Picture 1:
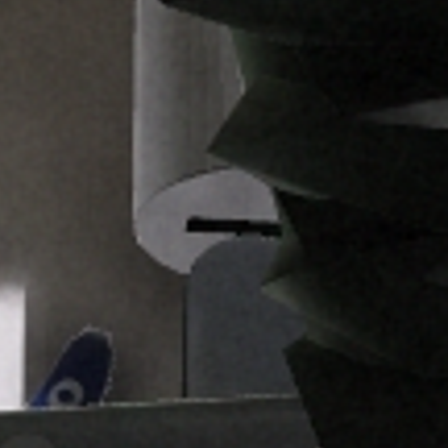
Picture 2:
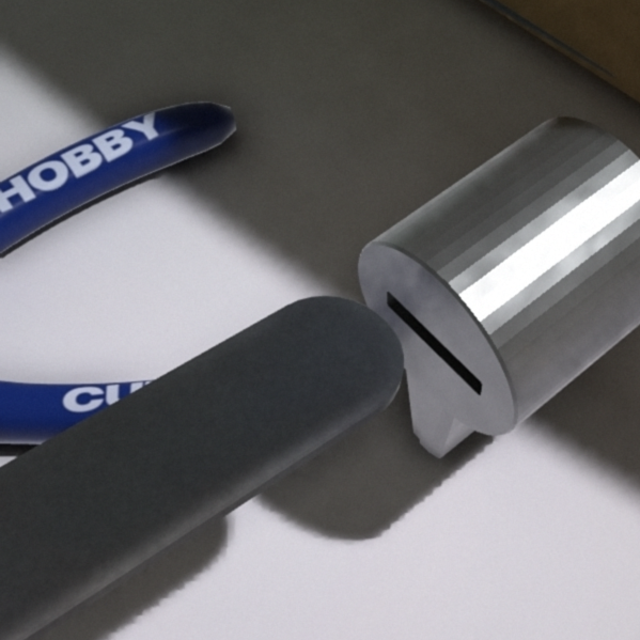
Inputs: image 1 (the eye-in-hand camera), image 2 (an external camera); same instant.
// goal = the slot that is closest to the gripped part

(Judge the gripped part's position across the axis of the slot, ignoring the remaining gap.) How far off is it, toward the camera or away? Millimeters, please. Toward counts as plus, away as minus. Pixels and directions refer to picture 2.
+9.0 mm

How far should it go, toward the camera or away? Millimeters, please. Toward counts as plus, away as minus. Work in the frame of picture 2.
-9.0 mm

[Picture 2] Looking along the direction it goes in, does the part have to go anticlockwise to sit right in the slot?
Yes

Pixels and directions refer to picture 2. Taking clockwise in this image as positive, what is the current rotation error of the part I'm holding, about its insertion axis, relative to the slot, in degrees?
+3°

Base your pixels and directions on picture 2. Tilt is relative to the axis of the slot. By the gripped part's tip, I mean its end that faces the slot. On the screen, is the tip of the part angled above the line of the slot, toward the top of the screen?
No

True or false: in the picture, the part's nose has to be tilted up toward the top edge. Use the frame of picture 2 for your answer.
True

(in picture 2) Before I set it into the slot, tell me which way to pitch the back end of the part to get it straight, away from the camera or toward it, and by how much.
Away from the camera by 7°

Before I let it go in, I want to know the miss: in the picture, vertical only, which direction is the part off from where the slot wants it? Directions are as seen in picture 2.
Up

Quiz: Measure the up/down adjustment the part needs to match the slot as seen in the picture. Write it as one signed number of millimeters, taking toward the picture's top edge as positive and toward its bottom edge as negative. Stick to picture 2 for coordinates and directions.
-6.6 mm

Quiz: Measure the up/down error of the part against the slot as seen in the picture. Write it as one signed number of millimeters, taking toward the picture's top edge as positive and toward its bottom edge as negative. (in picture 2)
+6.6 mm
